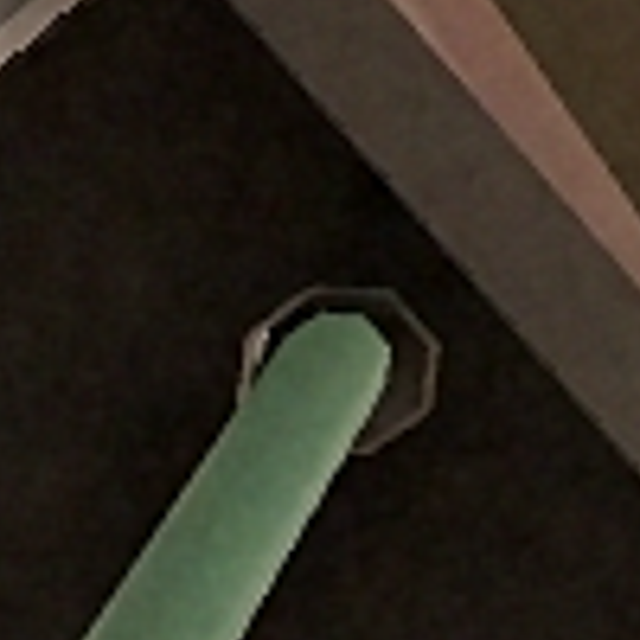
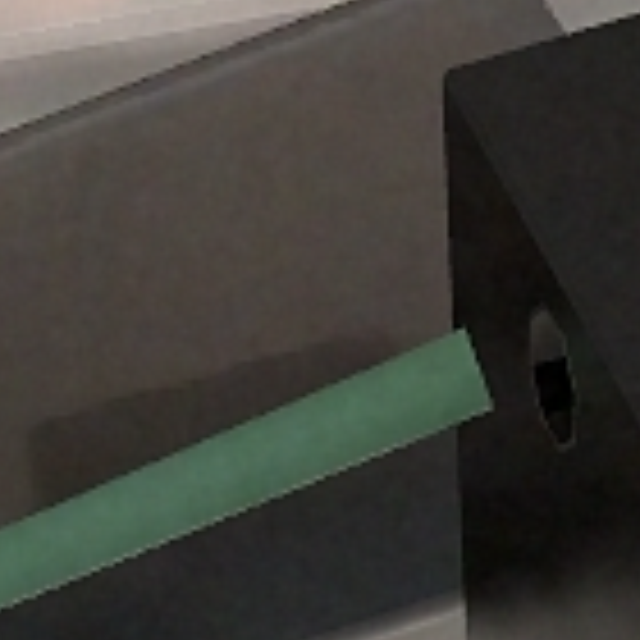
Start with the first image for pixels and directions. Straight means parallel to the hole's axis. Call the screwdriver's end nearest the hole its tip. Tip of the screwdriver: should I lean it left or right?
Left.

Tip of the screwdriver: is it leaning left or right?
Right.

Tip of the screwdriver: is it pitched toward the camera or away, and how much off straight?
Toward, 9°

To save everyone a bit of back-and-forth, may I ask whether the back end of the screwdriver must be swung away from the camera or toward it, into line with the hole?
Toward

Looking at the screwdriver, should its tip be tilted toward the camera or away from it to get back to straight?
away

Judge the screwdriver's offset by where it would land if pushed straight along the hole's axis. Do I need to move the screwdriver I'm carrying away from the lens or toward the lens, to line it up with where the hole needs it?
I need to move it away from the lens.
